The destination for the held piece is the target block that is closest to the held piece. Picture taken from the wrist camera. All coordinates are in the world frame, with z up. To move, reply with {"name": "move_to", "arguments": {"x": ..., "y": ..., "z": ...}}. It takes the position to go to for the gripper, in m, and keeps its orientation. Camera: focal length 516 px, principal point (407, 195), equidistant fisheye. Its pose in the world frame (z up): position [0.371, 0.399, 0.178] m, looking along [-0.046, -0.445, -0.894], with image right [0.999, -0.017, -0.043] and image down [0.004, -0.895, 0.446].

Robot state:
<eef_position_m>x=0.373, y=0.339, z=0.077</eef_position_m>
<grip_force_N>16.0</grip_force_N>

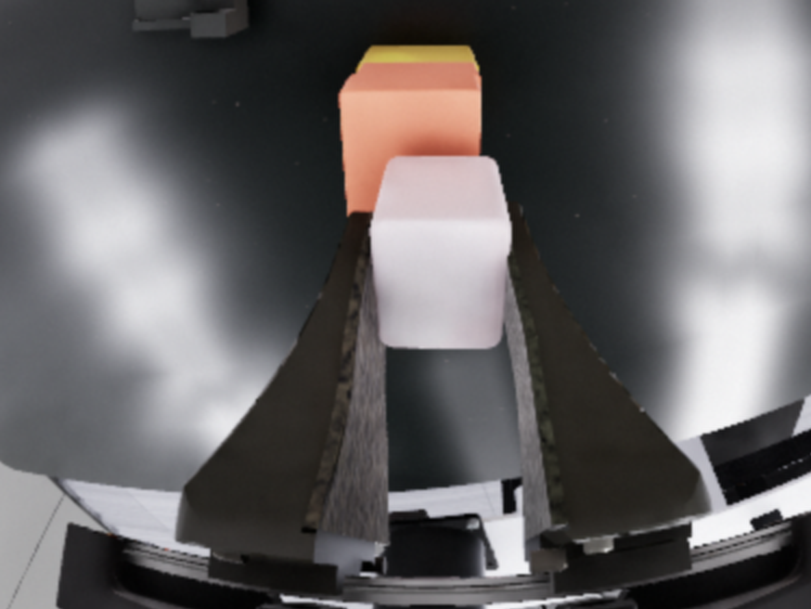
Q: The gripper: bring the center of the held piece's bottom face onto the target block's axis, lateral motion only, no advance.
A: {"name": "move_to", "arguments": {"x": 0.365, "y": 0.353, "z": 0.077}}
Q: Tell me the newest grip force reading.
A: 16.0 N
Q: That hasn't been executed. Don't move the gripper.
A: {"name": "move_to", "arguments": {"x": 0.373, "y": 0.339, "z": 0.077}}
